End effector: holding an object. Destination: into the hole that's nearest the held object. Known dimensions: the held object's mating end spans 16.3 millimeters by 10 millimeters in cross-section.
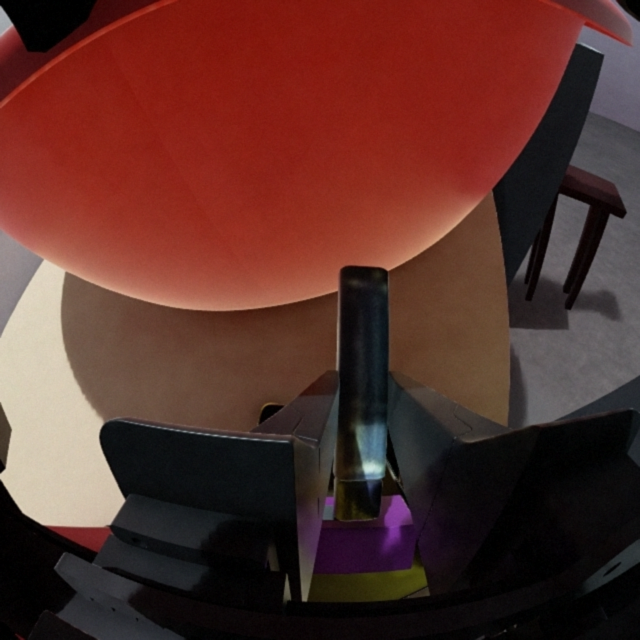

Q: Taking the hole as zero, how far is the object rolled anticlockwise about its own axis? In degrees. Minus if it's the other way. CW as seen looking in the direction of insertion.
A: 4

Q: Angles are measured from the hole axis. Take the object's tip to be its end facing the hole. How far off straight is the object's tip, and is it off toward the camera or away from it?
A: 3°, toward the camera

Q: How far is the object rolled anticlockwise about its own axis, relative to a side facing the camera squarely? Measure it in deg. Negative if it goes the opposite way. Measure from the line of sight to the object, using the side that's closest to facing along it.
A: 11

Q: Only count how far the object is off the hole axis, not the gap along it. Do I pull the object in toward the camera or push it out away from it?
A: Push it out away from the camera, 9.9 mm.

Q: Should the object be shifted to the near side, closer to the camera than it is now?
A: No

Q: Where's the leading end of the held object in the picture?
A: (356, 516)

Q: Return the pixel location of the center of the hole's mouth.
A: (337, 512)

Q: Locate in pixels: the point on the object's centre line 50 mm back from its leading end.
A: (362, 381)

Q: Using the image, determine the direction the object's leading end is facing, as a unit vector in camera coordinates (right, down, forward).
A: [-0.03, 0.99, -0.16]

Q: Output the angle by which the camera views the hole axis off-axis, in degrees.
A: 62°

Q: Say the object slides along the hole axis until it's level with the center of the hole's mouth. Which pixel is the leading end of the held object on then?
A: (355, 525)
